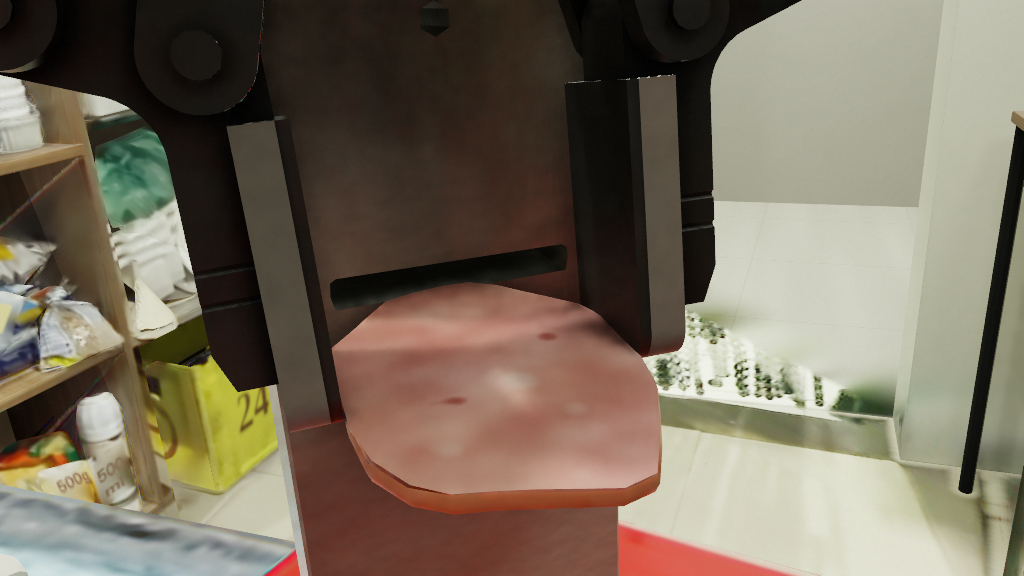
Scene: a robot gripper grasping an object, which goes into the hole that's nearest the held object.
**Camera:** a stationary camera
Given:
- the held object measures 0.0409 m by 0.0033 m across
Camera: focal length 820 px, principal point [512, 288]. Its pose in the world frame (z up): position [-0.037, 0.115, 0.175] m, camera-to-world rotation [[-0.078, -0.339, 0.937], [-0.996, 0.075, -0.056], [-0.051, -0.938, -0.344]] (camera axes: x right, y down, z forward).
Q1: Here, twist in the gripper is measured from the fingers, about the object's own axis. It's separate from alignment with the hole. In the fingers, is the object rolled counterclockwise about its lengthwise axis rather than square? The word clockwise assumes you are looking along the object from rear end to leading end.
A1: yes
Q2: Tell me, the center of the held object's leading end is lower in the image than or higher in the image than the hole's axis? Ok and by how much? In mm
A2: 2 mm lower
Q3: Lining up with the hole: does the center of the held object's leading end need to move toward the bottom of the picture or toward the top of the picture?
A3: up
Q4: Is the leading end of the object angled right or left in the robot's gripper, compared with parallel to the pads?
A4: left
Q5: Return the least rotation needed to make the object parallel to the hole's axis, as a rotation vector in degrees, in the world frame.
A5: [0, 1, 0]
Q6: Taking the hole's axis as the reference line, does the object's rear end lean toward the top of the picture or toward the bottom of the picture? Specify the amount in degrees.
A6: 1.1° down
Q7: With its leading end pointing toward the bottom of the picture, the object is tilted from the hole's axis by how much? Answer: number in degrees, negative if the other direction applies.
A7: -1.1
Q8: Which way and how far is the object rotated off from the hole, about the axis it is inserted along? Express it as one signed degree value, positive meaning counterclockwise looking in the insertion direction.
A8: +3.0°
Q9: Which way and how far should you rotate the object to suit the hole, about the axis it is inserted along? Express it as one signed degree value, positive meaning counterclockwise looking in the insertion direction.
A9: -3.0°
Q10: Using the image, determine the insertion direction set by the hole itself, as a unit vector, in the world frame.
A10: [0.96, 0.29, 0.00]
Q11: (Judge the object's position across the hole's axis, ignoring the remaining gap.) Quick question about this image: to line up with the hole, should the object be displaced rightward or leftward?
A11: It should be displaced rightward.
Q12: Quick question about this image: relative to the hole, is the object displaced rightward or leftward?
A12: It's displaced leftward.
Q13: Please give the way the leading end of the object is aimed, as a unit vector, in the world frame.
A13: [0.96, 0.28, 0.02]
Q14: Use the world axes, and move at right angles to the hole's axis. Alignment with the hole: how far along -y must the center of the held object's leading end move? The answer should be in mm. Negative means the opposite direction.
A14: 6
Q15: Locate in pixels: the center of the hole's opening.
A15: [454, 274]
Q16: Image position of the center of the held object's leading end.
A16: [424, 295]
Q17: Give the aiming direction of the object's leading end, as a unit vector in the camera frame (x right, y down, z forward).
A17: [-0.36, -0.32, 0.88]
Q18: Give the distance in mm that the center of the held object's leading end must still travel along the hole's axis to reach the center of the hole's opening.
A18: 2 mm
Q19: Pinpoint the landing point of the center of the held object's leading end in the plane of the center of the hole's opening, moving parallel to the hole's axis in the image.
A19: [421, 291]
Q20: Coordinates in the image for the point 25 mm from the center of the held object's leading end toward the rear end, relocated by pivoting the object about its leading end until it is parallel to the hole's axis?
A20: [471, 349]
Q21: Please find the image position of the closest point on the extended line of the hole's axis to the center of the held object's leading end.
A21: [458, 278]
